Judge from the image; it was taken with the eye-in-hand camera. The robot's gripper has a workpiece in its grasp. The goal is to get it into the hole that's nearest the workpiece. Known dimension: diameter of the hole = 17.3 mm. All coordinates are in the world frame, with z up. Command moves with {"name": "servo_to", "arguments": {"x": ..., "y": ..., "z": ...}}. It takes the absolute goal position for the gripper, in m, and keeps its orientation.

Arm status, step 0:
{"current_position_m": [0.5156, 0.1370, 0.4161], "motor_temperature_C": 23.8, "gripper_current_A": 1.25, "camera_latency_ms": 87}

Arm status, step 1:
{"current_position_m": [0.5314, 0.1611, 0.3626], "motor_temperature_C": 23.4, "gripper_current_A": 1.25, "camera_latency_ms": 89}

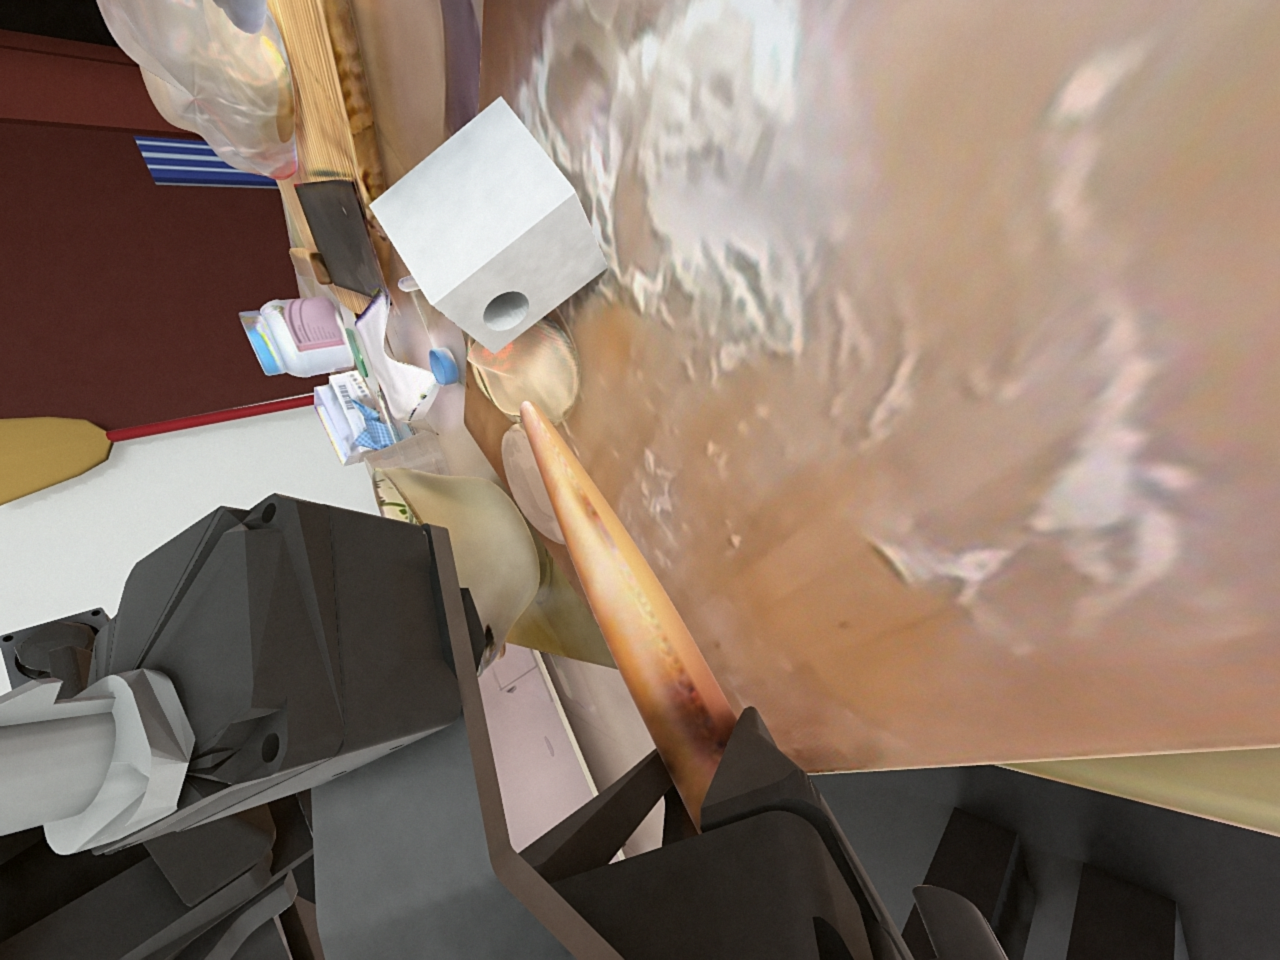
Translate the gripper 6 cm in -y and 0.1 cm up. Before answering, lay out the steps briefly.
Now at [0.5314, 0.1611, 0.3626]
Move by [0.0000, -0.0600, 0.0010]
x: 0.5314 + 0.0000 = 0.5314
y: 0.1611 - 0.0600 = 0.1011
z: 0.3626 + 0.0010 = 0.3636
Final answer: {"name": "servo_to", "arguments": {"x": 0.5314, "y": 0.1011, "z": 0.3636}}
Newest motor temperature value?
23.4 C
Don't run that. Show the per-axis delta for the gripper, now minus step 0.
[0.0158, 0.0241, -0.0535]
